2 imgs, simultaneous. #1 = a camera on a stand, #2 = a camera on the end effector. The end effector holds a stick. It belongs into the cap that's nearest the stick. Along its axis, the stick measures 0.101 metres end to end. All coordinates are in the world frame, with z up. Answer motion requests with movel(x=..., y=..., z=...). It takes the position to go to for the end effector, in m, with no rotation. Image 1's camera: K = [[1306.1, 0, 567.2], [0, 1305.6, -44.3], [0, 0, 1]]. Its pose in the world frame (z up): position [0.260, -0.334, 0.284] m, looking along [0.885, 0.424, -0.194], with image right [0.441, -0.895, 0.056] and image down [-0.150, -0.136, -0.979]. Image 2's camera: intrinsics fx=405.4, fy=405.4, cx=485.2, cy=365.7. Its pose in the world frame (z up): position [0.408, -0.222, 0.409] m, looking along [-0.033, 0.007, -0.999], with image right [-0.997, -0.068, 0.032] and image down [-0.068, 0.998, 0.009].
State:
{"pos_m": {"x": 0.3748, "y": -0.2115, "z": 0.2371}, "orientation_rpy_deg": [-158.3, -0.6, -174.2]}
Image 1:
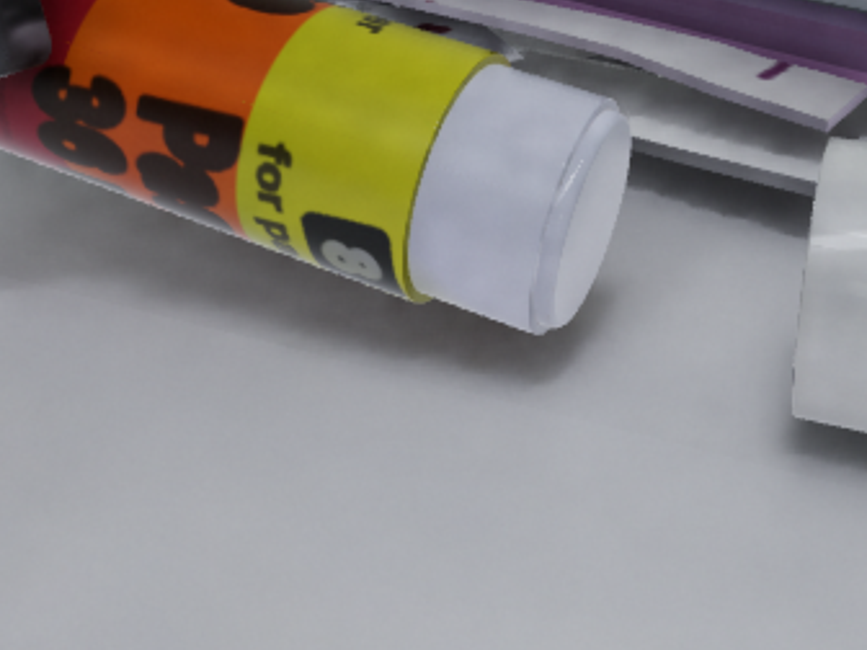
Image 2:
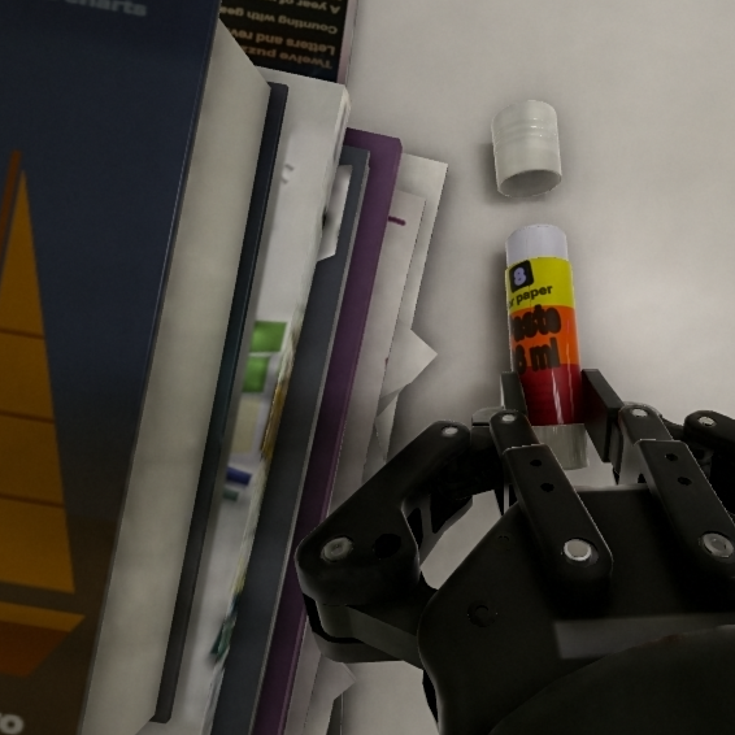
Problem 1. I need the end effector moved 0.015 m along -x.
movel(x=0.3598, y=-0.2115, z=0.2371)
